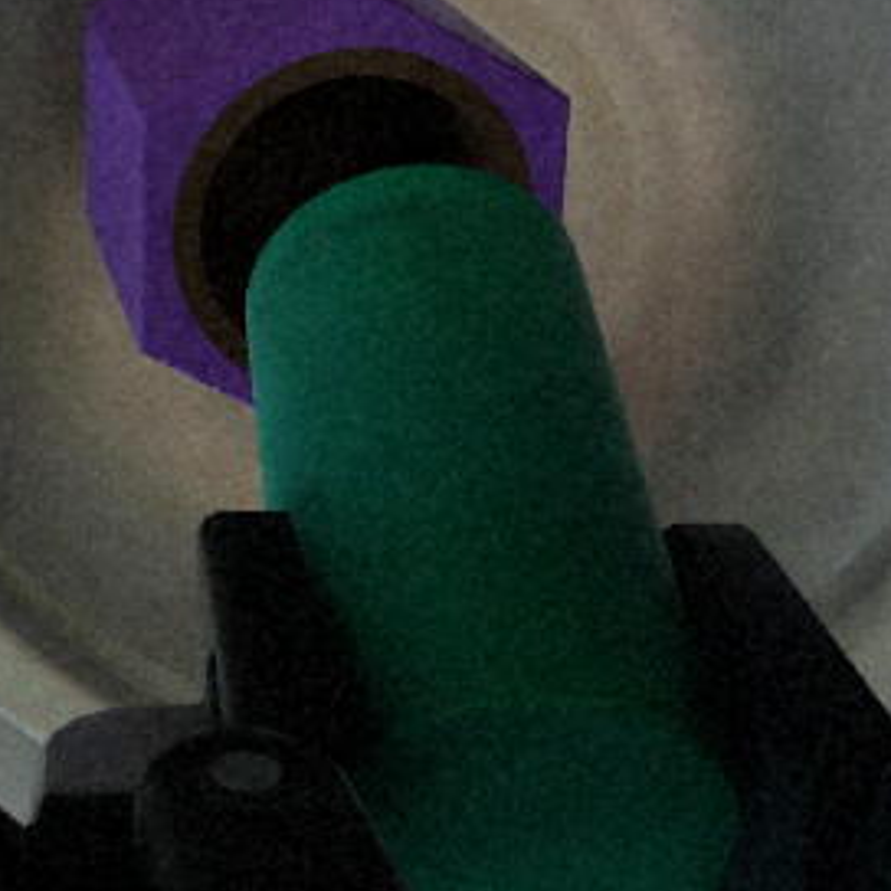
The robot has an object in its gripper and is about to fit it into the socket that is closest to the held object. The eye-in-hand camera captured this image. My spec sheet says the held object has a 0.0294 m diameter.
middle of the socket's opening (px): [354, 227]
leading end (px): [412, 298]
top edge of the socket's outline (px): [361, 74]
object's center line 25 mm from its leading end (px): [452, 495]
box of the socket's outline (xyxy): [200, 75, 506, 373]
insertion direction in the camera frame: [-0.11, -0.31, 0.94]
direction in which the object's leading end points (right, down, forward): [0.00, -0.60, 0.80]
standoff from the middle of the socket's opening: 20 mm
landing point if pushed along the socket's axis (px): [358, 227]
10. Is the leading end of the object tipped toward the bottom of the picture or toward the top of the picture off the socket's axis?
up
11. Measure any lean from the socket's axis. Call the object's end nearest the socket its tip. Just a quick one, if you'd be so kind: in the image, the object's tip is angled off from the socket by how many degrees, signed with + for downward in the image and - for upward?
-18°
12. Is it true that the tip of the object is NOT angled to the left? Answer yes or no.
yes
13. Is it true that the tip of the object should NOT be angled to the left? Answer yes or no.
no
